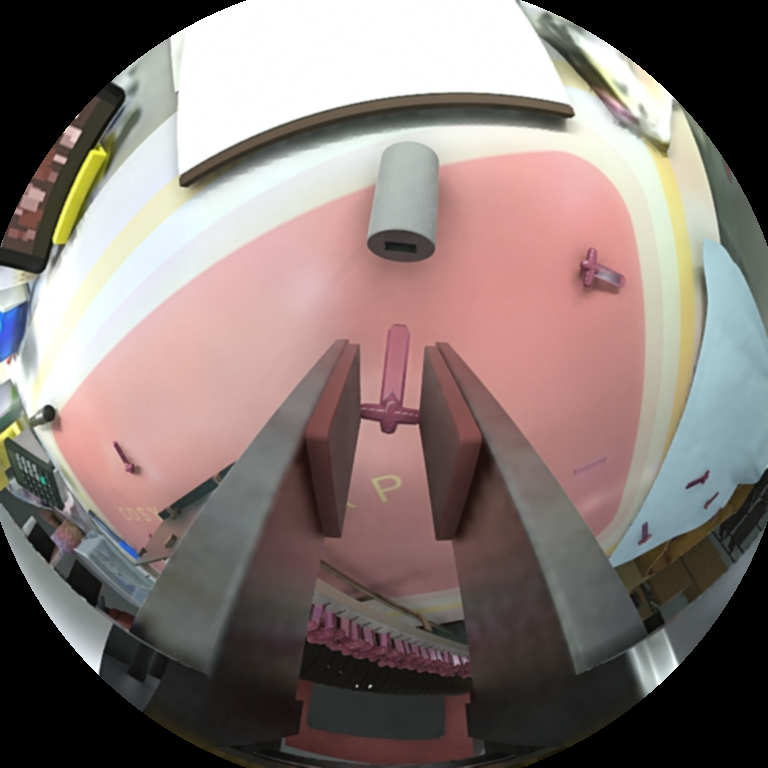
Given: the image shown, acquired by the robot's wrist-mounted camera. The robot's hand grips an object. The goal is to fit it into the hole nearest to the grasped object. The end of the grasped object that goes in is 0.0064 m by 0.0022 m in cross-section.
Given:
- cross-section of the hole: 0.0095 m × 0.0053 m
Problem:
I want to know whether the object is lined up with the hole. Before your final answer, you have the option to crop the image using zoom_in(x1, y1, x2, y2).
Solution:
zoom_in(240, 140, 540, 440)
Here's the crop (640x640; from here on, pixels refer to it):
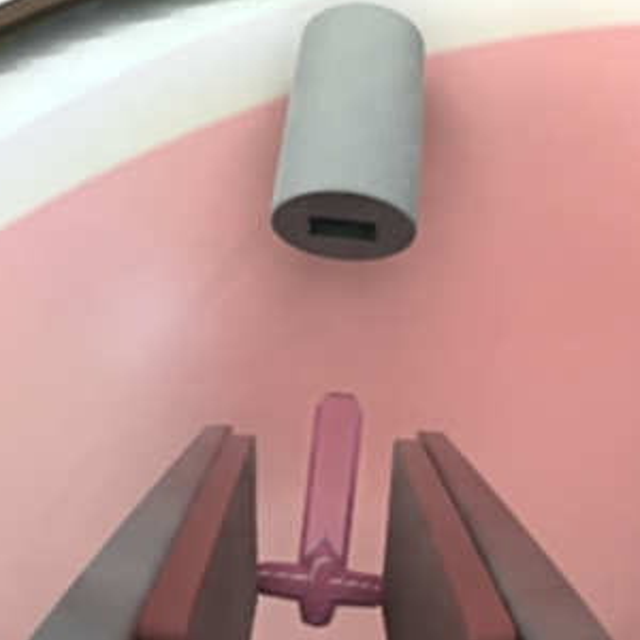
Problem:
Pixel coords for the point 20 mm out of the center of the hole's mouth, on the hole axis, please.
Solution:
(328, 364)
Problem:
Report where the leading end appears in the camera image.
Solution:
(341, 395)
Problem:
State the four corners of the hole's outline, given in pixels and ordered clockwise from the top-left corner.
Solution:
(308, 216), (379, 223), (375, 241), (308, 234)
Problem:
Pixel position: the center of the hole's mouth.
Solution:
(343, 229)
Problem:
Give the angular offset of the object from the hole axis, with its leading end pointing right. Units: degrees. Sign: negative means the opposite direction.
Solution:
0
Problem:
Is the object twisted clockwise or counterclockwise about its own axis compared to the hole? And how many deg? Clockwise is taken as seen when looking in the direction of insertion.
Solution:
0°
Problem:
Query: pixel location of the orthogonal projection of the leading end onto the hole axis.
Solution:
(325, 385)
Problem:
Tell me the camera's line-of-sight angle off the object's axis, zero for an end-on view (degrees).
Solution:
77°
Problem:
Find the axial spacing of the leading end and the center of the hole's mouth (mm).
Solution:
23 mm
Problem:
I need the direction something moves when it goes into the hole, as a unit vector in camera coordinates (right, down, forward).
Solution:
[0.11, -0.99, 0.02]
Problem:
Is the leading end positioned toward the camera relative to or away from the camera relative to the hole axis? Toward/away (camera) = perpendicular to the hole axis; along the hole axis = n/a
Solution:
Away
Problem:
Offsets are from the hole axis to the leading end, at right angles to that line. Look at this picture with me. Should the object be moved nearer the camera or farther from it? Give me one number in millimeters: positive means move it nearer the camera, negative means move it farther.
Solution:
+4 mm
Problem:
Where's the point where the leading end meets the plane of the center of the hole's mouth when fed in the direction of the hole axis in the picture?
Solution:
(356, 245)
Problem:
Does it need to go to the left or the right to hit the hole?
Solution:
left
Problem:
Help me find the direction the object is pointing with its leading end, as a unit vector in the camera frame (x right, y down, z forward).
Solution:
[0.11, -0.99, 0.01]
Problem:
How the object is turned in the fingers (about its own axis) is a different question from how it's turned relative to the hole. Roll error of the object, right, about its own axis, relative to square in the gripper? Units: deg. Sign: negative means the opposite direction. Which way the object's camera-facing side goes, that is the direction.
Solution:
0
